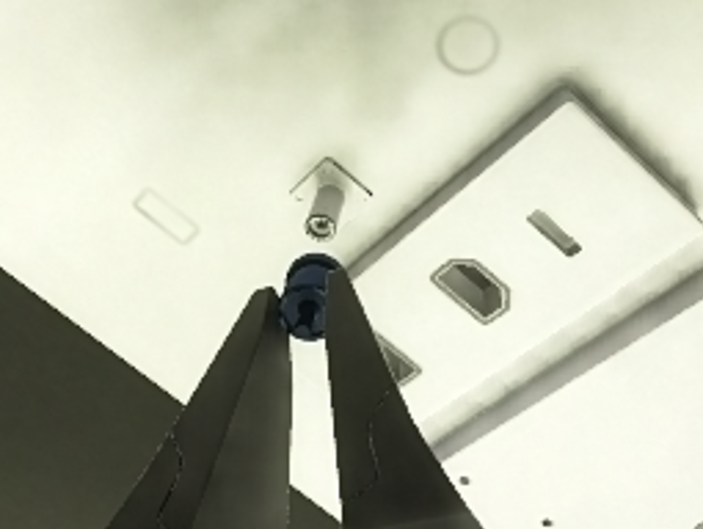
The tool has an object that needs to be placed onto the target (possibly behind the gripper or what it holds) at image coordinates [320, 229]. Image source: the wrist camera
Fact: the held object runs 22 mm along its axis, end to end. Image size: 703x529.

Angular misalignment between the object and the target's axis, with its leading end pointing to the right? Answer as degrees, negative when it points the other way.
0
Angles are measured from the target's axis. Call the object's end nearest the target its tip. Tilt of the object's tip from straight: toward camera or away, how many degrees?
Away, 12°
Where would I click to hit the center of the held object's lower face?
[317, 280]
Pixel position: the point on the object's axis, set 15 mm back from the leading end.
[307, 314]
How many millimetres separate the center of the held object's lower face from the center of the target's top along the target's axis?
17.1 mm
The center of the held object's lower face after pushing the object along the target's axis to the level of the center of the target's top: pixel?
[330, 237]
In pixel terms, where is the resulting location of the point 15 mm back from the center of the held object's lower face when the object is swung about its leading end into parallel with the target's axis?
[303, 326]
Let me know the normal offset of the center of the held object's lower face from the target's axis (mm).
3.4
